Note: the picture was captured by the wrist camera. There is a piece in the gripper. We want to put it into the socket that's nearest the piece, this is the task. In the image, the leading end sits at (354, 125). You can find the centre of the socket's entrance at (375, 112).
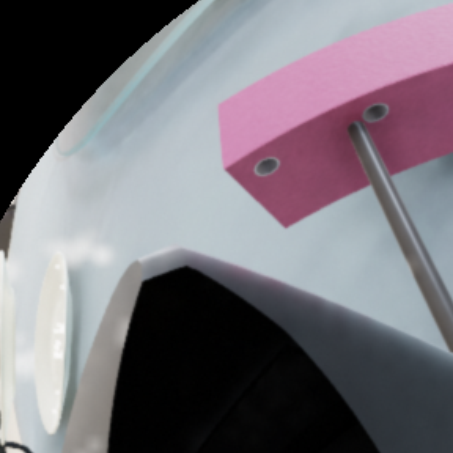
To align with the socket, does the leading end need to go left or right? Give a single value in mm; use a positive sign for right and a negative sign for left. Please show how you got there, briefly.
Leading end at (354, 125), socket at (375, 112)
Gap along the axis ≈ 0.8 mm
Pushed straight in, it lands at (353, 123)
Its miss has a component of 24.0 px left
Scale that way ≈ 4.29 px/mm
Offset = 24.0 / 4.29 = 5.6 mm
Answer: 5.6
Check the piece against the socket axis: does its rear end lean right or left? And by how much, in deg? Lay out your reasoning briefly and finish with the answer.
Leading end at (354, 125)
50 mm back along its center line: (427, 277)
If it were straight, that would be at (406, 281)
The difference has a component of 21.2 px right
At about 4.88 px/mm, that's 21.2 / 4.88 = 4.3 mm
Its rear end leans asin(4.3 / 50) = 5° that way, so its leading end points left
Answer: 5 deg right
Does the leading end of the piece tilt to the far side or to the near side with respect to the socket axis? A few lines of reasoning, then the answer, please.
Leading end at (354, 125)
50 mm back along its center line: (427, 277)
If it were straight, that would be at (406, 281)
The difference has a component of 6.1 px to the far side
At about 1.94 px/mm, that's 6.1 / 1.94 = 3.1 mm
Its rear end leans asin(3.1 / 50) = 4° that way, so its leading end points to the near side
Answer: Near side
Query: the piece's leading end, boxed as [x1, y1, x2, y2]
[345, 118, 363, 131]
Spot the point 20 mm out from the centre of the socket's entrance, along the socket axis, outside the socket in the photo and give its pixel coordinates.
(393, 165)
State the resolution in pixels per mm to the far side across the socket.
2.6
